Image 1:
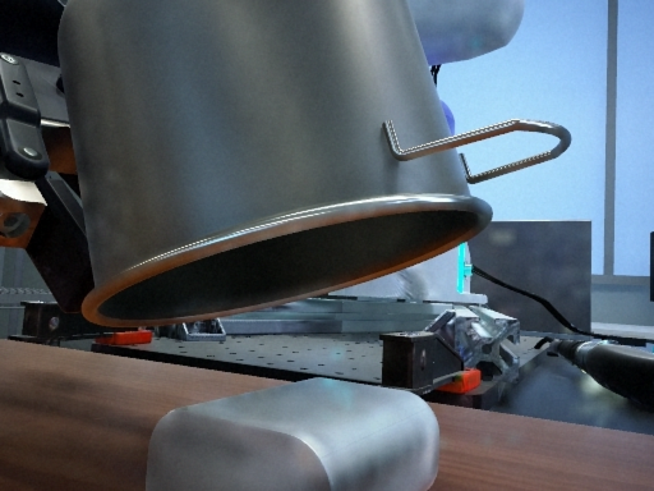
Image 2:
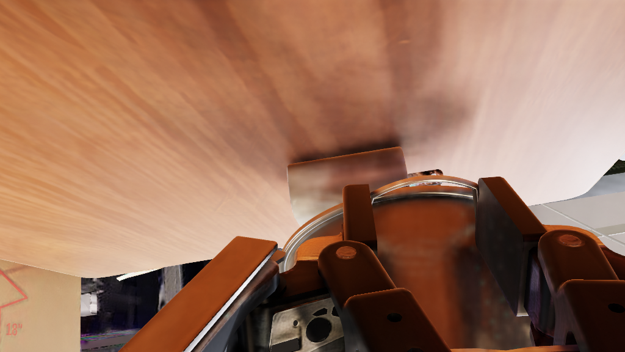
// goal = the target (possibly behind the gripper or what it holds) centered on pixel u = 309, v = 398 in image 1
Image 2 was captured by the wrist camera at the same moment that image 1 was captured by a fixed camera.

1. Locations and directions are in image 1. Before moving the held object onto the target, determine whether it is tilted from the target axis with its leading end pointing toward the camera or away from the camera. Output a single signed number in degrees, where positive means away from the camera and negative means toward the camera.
-8

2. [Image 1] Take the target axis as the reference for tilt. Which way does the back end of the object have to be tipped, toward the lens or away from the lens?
Toward the lens

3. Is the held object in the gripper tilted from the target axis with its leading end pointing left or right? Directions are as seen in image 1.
right

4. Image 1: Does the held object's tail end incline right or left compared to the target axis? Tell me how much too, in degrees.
left, 17°

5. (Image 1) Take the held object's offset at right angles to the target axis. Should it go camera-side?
Yes.

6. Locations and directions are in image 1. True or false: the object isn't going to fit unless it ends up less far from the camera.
True
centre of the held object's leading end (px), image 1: [295, 279]
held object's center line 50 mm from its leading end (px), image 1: [251, 97]
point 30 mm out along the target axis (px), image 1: [318, 248]
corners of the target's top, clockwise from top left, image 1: [165, 405], [310, 375], [423, 392], [308, 438]
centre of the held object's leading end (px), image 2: [405, 260]
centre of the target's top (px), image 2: [353, 216]
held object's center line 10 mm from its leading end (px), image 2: [409, 284]
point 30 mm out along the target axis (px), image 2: [364, 288]
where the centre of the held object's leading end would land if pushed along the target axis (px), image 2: [394, 200]
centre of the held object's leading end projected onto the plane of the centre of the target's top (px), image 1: [289, 377]
